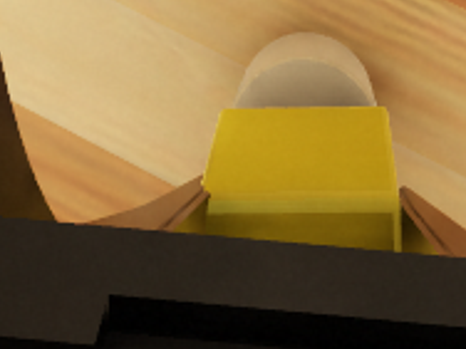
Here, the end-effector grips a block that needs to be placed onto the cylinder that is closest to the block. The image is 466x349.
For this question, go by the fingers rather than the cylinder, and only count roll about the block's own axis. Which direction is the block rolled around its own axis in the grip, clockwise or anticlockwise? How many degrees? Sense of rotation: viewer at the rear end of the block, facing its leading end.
anticlockwise, 5 degrees
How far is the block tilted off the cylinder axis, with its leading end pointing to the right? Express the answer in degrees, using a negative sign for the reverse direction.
0
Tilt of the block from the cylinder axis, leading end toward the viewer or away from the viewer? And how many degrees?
toward, 13 degrees
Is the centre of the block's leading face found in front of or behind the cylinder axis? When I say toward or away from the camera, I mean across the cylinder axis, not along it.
behind
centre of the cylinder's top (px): (303, 139)
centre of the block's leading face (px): (306, 186)
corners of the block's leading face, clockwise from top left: (220, 105), (387, 102), (392, 268), (226, 269)
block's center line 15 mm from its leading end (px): (303, 239)
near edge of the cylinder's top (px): (308, 56)
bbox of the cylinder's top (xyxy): [224, 57, 382, 224]
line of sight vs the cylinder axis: 14 degrees
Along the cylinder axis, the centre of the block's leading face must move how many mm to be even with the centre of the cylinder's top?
Unclear when looking along the axis: roughly 0 to 17 mm. A look from the side would settle it.
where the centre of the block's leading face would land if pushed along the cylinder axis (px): (306, 176)
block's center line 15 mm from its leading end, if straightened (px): (304, 217)
